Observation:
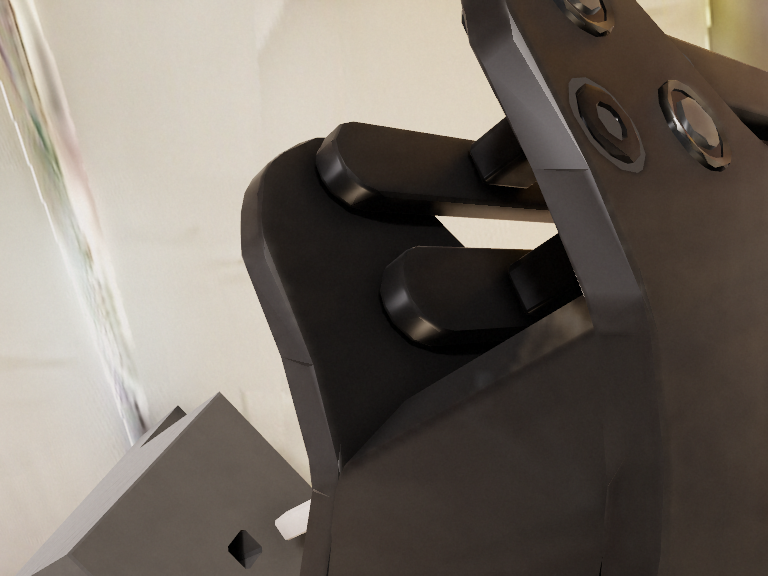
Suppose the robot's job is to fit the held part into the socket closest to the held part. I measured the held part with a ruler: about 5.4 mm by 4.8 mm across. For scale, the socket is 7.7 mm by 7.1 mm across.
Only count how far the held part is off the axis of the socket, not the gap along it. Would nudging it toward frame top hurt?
Yes
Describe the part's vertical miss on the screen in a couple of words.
Too far up
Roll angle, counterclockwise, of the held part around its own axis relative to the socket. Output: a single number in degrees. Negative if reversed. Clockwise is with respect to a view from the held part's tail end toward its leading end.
-13
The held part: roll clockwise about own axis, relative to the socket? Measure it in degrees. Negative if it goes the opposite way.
13
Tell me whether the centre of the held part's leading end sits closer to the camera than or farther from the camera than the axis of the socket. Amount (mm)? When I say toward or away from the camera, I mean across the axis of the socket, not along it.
farther, 1.8 mm
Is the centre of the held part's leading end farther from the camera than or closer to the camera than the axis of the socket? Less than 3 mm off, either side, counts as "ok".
ok
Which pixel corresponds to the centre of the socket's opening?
[245, 549]
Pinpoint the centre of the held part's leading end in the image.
[287, 526]
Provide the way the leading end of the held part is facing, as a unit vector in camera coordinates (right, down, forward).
[-0.56, 0.43, 0.71]
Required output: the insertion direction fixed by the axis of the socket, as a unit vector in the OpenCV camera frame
[-0.59, 0.41, 0.69]
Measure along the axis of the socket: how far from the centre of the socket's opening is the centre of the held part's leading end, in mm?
17.6 mm
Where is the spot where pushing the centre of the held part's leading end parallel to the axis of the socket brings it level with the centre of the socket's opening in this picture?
[249, 542]
